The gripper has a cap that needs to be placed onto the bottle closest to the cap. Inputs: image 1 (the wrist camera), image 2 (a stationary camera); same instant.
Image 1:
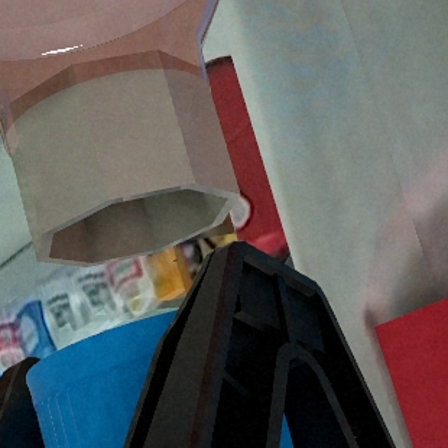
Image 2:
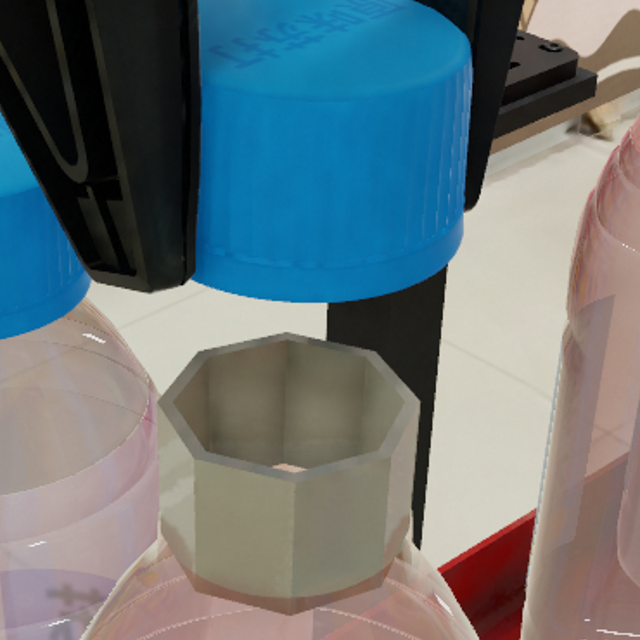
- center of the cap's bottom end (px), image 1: (165,345)
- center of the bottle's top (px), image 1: (136,228)
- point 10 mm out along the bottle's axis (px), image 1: (158,307)
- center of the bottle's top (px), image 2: (290,401)
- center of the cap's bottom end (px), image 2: (302,220)
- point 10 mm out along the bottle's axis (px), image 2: (293,315)
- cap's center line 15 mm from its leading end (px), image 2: (306,75)
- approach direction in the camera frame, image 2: [-0.09, 0.84, 0.53]
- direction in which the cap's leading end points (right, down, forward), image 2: [-0.09, 0.85, 0.52]
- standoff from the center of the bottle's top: 16.0 mm
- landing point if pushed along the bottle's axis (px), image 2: (298,358)
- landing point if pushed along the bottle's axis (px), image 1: (129,209)

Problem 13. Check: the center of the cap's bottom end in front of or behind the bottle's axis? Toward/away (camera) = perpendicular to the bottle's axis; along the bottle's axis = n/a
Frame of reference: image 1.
in front

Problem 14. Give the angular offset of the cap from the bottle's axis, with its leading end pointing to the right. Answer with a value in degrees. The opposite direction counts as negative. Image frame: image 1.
0

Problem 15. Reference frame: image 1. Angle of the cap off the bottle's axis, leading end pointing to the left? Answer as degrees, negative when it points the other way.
0
